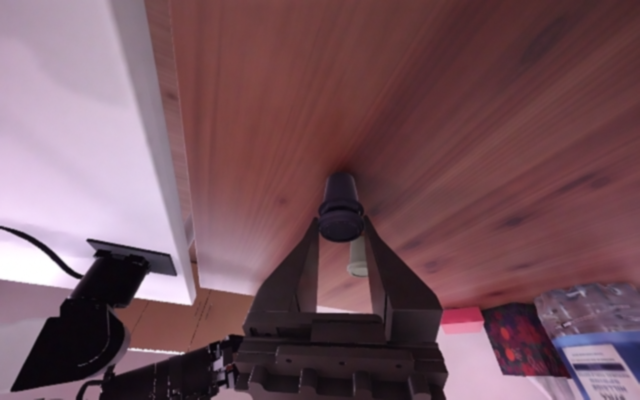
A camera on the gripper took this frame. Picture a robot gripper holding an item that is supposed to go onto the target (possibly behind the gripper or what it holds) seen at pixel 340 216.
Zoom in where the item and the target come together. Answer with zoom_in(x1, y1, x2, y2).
zoom_in(300, 170, 400, 270)
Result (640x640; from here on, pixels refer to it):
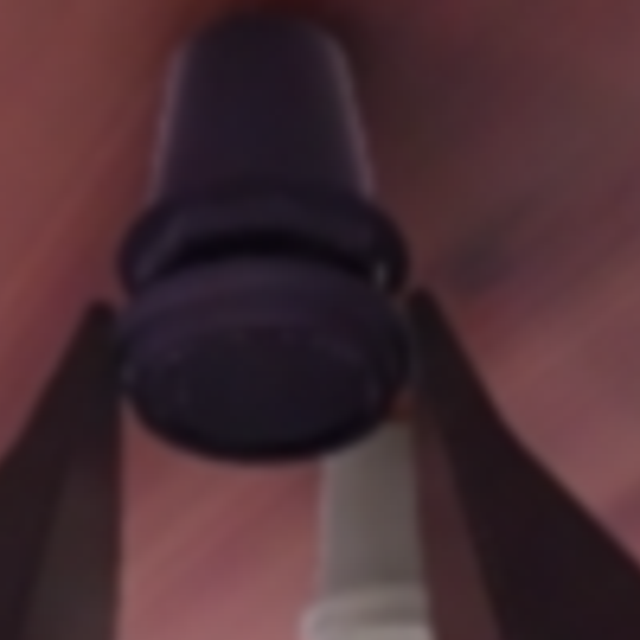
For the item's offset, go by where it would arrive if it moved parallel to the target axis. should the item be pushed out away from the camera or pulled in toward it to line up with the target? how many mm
pulled in toward the camera, 2.2 mm
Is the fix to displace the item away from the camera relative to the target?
No
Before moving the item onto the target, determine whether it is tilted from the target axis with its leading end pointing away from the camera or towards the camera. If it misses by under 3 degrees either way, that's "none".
none
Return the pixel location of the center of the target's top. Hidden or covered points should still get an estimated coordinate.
[260, 298]
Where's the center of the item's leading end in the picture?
[259, 349]
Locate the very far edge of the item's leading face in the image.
[260, 427]
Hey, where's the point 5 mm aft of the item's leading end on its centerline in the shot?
[260, 384]
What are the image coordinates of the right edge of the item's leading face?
[413, 347]
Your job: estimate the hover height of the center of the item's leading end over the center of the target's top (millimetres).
5.7 mm
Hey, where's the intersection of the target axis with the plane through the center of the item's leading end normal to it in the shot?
[261, 338]
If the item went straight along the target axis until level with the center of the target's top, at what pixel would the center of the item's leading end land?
[258, 309]
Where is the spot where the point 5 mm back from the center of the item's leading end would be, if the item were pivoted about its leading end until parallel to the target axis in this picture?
[260, 385]
